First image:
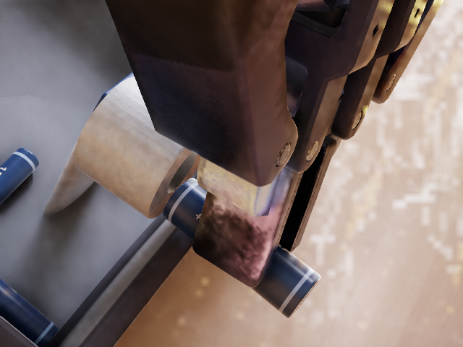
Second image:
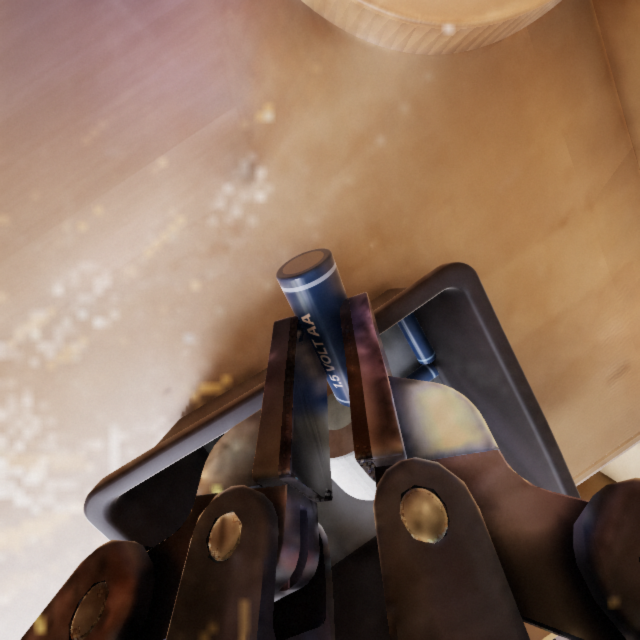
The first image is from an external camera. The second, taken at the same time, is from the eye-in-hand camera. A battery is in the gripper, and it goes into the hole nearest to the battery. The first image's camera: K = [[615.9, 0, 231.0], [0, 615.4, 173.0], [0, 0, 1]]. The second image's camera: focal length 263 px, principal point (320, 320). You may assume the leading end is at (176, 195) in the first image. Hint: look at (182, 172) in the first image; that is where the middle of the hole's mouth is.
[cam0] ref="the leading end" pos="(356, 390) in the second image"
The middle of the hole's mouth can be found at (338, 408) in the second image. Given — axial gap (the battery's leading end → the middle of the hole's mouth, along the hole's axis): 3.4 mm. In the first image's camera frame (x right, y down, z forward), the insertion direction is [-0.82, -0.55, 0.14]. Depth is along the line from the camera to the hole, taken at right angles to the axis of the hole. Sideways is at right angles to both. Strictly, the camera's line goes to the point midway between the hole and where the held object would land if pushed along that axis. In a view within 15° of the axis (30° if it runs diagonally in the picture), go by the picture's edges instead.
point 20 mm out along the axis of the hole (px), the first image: (236, 209)
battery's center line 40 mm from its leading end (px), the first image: (282, 280)
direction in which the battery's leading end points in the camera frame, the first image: [-0.76, -0.58, 0.29]
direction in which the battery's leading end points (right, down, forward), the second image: [0.34, 0.77, 0.53]
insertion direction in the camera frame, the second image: [0.48, 0.74, 0.46]
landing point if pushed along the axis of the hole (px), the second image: (360, 396)
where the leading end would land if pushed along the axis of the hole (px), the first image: (166, 188)
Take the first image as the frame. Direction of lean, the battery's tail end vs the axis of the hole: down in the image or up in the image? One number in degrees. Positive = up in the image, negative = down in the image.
-3.7
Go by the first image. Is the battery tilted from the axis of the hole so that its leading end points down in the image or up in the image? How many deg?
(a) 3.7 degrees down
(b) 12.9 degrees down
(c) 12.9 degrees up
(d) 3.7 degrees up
d
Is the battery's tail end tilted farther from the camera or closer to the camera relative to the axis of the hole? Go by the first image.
closer
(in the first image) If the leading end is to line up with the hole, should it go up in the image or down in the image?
up
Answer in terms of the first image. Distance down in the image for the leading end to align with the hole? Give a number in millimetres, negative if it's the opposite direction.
-7
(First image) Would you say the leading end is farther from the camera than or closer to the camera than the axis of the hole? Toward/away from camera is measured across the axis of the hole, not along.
closer
